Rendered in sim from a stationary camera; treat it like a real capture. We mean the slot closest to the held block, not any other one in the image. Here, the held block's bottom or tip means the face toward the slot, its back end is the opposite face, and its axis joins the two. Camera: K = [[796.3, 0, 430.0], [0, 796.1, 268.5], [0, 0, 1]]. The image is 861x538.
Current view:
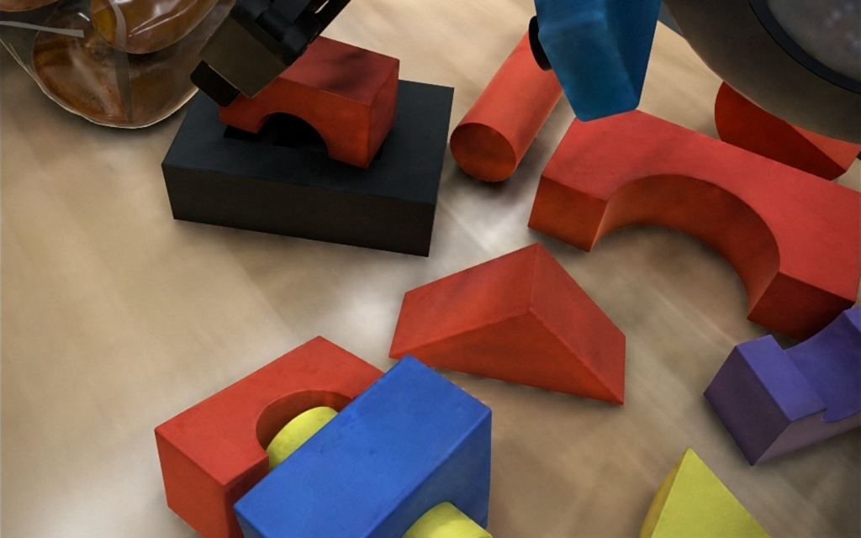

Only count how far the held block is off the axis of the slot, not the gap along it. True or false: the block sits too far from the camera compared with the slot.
False
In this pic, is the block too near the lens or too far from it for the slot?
Too near
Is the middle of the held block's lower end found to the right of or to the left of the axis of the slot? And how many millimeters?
0 mm
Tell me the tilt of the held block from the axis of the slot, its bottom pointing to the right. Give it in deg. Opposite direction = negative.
-1
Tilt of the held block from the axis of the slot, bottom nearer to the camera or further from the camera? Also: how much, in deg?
0 degrees
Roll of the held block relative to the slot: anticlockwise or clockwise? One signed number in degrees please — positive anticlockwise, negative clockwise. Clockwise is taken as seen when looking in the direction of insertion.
-12
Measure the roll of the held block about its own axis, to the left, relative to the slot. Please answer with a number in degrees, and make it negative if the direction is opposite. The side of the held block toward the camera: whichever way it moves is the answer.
12
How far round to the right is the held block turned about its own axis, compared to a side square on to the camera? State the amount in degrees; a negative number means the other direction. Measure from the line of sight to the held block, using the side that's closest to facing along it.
-25
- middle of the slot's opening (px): (309, 123)
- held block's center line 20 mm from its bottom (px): (308, 89)
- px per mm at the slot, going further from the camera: 1.4
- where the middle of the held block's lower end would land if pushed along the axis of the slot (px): (309, 127)
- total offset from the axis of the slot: 3 mm
